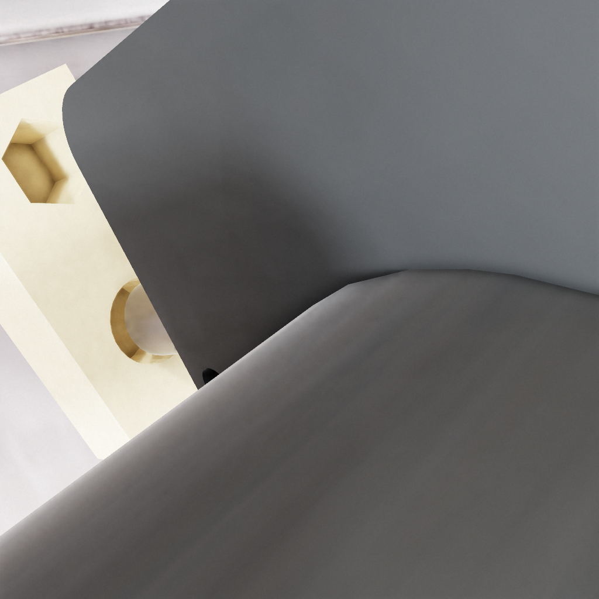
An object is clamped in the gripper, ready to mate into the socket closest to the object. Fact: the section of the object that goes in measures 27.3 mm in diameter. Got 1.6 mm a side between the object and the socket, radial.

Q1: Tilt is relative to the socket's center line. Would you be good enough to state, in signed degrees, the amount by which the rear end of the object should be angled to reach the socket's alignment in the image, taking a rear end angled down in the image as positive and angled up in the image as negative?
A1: +3°

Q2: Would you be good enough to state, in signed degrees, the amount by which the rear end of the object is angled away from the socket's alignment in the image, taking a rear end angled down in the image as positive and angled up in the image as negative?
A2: -3°

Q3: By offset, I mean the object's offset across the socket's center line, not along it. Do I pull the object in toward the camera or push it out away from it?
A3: Pull it in toward the camera, 1.7 mm.
